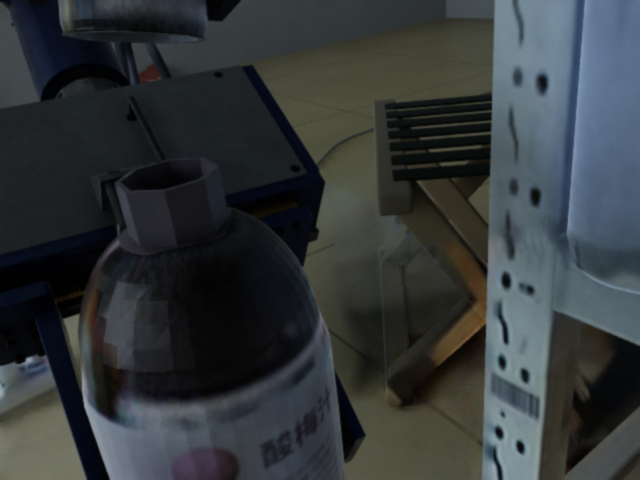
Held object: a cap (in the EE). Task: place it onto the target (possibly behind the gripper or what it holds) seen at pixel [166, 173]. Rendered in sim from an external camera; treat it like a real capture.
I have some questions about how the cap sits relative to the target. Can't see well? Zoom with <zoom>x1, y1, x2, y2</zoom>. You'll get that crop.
<zoom>20, 0, 320, 300</zoom>
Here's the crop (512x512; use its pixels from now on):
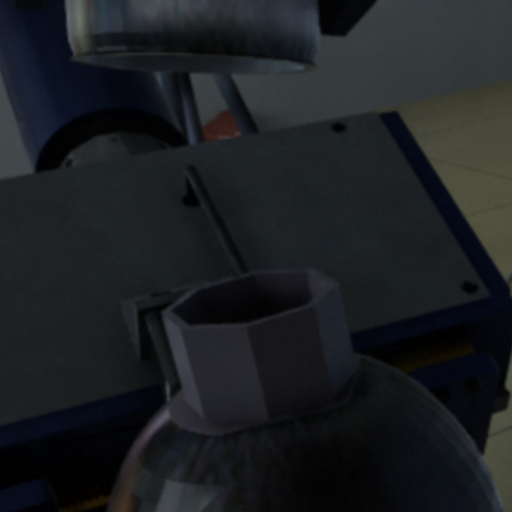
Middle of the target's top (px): [250, 296]
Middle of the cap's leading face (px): [198, 64]
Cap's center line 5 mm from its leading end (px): [196, 25]
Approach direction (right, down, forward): [0.11, 0.90, 0.43]
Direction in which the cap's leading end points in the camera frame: [-0.01, 0.97, 0.24]
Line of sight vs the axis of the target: 73°
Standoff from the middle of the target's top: 33.8 mm
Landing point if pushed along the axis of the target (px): [252, 301]

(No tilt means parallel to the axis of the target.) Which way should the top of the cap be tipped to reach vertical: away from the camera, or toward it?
toward

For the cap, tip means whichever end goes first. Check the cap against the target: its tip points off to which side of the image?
Left

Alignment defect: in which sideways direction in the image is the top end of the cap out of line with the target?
Right

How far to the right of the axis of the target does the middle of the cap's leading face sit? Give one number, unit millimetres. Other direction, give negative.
0.2

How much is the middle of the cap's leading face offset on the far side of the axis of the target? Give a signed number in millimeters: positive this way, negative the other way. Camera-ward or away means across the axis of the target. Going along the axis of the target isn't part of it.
-2.7

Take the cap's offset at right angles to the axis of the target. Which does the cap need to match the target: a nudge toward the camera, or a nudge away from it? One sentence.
It needs a nudge away from the camera.
